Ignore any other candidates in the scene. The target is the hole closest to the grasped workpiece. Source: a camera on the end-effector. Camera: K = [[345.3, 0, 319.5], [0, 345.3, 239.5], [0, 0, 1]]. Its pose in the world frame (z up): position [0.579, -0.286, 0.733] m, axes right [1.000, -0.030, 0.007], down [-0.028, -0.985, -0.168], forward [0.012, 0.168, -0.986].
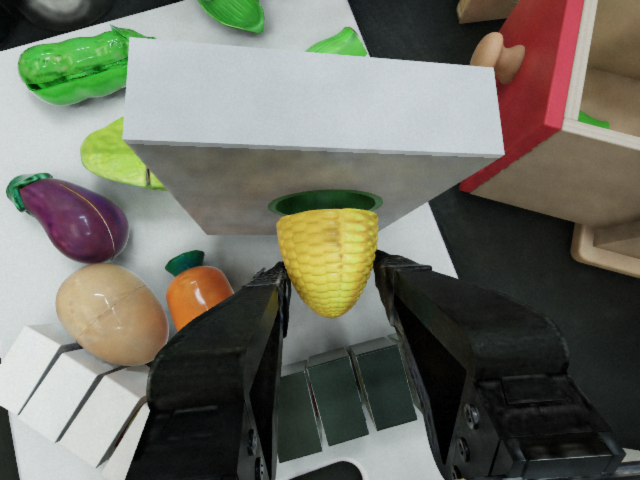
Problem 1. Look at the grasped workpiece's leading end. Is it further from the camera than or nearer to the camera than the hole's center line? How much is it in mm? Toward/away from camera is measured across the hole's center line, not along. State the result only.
5.4 mm nearer
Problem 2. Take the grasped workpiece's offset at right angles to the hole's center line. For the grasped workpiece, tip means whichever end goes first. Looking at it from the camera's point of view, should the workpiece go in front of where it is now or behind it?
behind
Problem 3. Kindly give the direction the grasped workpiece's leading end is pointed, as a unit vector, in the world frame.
[-0.02, 1.00, 0.00]
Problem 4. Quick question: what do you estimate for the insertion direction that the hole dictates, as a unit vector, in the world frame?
[0.00, 1.00, 0.00]
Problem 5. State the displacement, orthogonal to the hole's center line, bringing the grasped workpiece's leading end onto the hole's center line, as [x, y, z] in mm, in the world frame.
[-0.3, 0.0, -5.4]
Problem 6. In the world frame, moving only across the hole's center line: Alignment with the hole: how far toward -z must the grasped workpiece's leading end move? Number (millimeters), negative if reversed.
5.4
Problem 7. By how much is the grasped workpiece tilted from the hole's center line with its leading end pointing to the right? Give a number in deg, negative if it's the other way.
-1
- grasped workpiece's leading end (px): (327, 220)
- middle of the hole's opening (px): (325, 206)
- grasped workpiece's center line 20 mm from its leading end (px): (329, 270)
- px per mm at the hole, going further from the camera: 0.6
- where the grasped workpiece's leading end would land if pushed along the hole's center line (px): (326, 203)
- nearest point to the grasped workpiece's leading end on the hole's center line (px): (326, 223)
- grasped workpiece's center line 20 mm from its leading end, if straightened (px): (328, 270)
